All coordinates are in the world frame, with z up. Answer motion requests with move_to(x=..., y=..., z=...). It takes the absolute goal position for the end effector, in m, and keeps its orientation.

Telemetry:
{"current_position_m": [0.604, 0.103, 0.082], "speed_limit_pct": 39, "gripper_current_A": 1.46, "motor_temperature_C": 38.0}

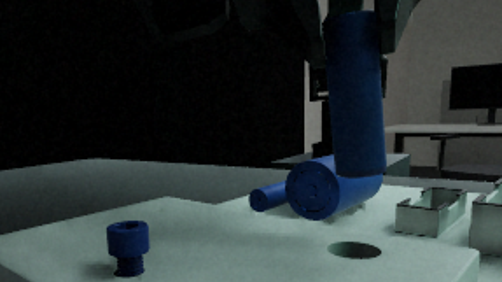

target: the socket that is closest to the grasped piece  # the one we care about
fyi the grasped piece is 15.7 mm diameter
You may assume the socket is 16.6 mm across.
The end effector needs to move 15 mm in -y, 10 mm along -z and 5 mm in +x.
move_to(x=0.609, y=0.088, z=0.072)
